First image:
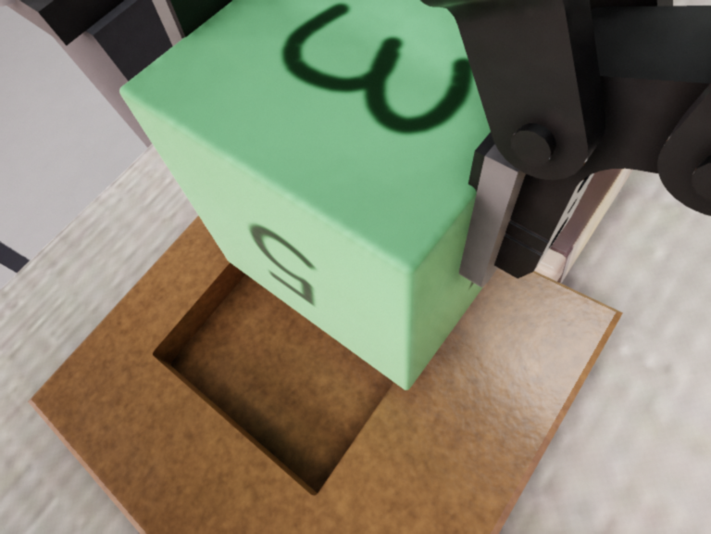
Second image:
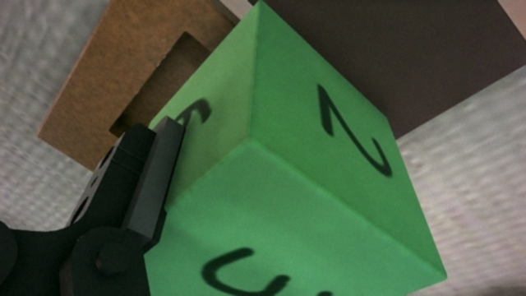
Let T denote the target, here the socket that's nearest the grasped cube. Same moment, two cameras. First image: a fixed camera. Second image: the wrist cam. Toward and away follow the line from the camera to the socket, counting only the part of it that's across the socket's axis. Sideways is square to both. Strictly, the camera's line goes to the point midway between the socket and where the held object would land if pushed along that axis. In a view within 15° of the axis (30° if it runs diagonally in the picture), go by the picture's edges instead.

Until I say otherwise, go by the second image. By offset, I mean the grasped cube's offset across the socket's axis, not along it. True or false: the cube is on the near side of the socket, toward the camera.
True
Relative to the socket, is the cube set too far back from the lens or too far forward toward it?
Too far forward toward the lens, 26.7 mm.
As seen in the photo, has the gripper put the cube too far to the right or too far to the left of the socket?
It has put it too far to the right.
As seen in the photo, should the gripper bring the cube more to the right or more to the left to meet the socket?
It should bring it more to the left.
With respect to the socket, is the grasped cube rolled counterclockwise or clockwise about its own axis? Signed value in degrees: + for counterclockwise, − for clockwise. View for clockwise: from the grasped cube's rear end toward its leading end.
-1
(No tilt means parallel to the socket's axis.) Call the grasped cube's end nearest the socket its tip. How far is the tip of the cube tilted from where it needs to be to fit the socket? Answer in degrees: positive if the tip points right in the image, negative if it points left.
-8°
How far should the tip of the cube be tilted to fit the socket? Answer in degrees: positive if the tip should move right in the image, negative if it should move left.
+8°
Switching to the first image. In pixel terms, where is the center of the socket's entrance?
(299, 321)
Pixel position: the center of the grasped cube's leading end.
(380, 238)
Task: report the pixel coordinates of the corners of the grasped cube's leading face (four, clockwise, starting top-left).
(360, 124), (535, 215), (407, 393), (226, 261)
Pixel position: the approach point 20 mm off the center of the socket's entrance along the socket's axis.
(275, 292)
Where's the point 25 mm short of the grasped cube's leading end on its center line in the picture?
(376, 187)
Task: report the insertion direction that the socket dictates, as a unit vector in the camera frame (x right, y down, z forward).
[0.23, 0.48, 0.85]
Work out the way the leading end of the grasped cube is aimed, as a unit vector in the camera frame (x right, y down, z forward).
[0.09, 0.47, 0.88]
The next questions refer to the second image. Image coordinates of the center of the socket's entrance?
(207, 136)
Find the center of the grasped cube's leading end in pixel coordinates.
(266, 119)
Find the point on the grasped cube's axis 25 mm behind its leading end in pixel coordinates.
(265, 164)
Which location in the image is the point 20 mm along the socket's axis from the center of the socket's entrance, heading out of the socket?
(193, 166)
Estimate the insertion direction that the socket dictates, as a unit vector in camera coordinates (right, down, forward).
[0.16, -0.64, 0.75]
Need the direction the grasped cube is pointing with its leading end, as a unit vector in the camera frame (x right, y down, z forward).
[0.03, -0.67, 0.74]
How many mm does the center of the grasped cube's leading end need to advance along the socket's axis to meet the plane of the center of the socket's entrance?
8.0 mm
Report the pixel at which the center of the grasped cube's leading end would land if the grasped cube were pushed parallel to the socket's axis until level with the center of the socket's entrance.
(270, 108)
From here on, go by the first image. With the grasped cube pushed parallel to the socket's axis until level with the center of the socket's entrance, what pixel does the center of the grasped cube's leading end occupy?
(384, 252)
